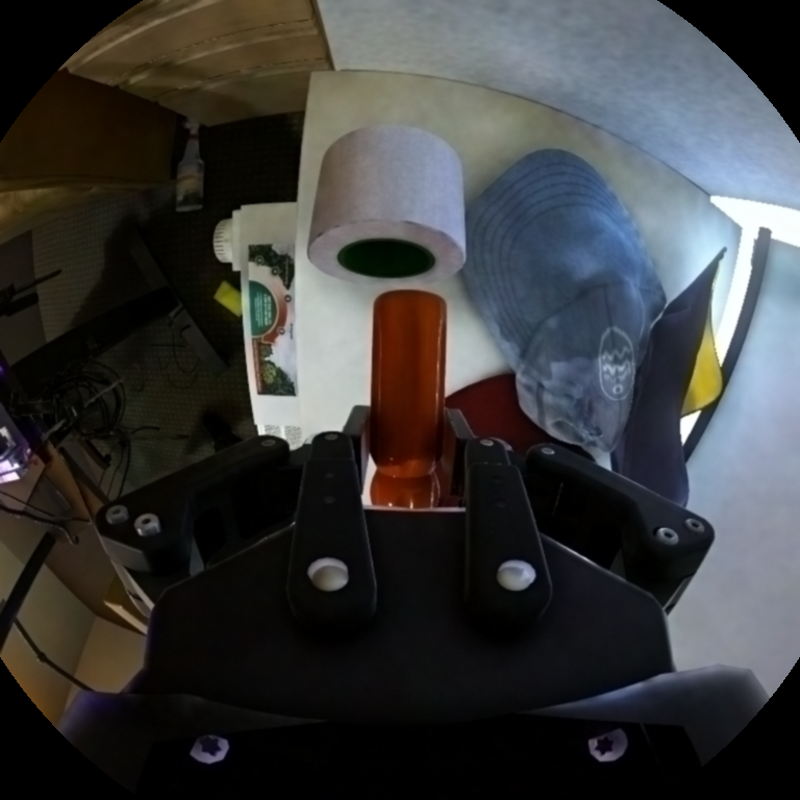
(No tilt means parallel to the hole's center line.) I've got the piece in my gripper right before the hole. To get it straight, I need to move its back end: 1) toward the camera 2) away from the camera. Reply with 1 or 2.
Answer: 1
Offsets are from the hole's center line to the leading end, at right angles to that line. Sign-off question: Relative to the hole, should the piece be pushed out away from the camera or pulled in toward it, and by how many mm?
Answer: In toward the camera, 3.5 mm
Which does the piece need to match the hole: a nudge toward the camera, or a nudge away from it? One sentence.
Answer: It needs a nudge toward the camera.
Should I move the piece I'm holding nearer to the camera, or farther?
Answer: I should move it nearer.
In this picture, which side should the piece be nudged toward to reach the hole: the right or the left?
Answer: It should be nudged toward the left.
